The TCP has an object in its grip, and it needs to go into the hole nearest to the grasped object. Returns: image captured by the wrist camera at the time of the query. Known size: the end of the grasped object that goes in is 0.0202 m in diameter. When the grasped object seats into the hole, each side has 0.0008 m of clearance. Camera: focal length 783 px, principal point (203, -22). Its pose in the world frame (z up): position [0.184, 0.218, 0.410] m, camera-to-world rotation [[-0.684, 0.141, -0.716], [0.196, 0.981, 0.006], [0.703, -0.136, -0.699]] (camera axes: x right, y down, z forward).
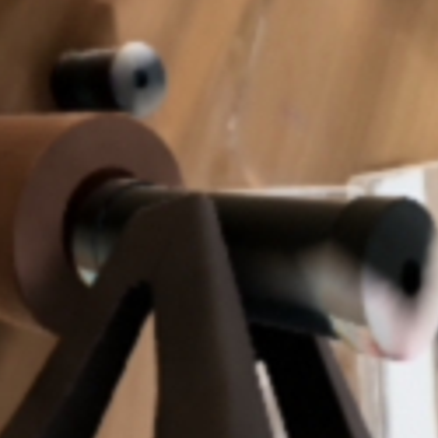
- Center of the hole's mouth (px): (109, 225)
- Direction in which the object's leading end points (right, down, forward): [-0.70, 0.14, 0.70]
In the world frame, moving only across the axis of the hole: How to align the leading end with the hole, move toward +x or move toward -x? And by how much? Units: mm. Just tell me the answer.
1.0 mm -x
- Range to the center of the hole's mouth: 15.7 cm
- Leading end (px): (115, 235)
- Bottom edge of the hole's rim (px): (99, 286)
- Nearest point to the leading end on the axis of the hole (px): (118, 226)
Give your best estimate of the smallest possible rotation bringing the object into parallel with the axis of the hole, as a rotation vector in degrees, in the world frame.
[0, 0, 0]
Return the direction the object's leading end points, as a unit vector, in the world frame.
[0.00, 0.01, -1.00]
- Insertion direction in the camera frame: [-0.70, 0.14, 0.70]
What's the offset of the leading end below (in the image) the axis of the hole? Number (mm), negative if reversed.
1.7
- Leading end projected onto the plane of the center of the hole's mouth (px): (106, 234)
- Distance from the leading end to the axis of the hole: 1.7 mm
